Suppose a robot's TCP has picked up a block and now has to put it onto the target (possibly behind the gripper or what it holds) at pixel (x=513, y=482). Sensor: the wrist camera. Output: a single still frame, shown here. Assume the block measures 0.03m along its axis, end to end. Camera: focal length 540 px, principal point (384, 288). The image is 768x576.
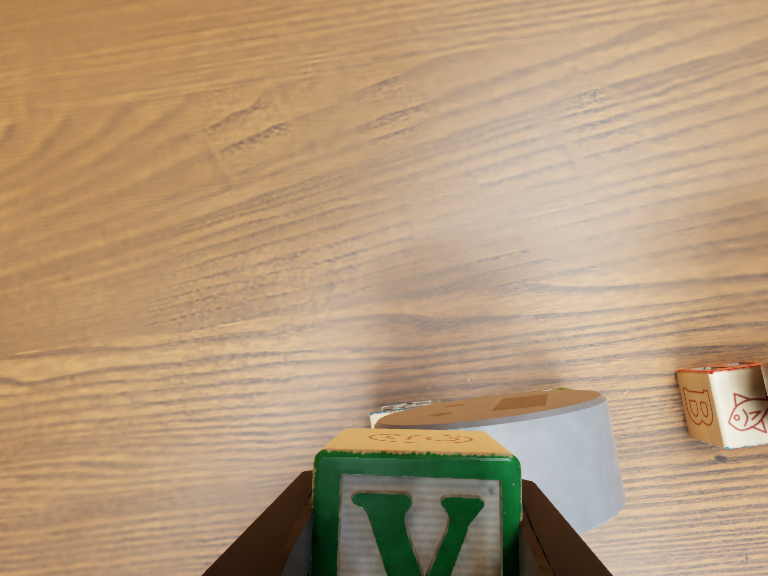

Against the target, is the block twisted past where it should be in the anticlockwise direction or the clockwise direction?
clockwise

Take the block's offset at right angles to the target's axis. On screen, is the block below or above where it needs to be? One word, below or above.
above

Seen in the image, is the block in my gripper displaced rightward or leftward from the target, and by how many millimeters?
Leftward, 25.6 mm
